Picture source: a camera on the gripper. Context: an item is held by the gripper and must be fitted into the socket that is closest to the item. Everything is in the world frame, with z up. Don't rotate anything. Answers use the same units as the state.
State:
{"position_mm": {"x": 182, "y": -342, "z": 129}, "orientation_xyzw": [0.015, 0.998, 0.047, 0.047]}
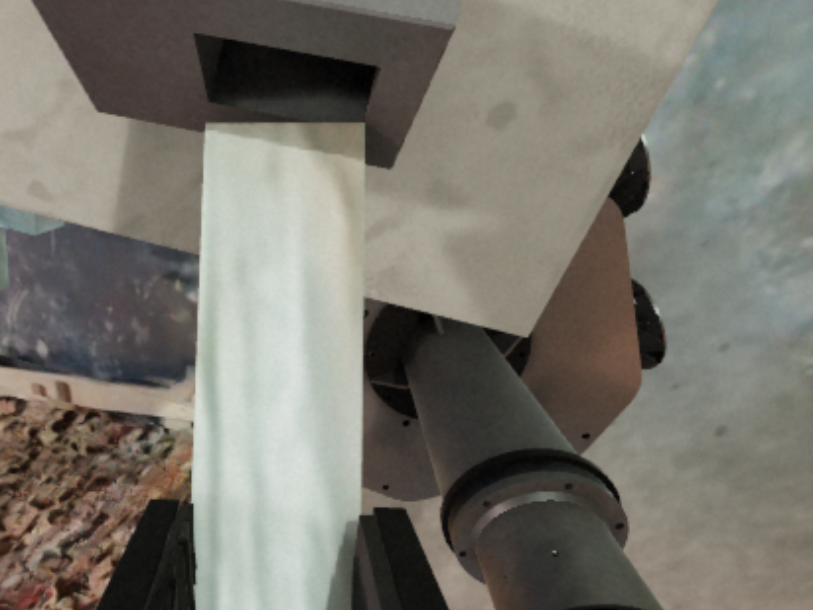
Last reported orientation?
[0.015, 0.998, 0.047, 0.047]

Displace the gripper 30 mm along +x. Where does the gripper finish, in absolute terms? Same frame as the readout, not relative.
{"x": 212, "y": -342, "z": 129}
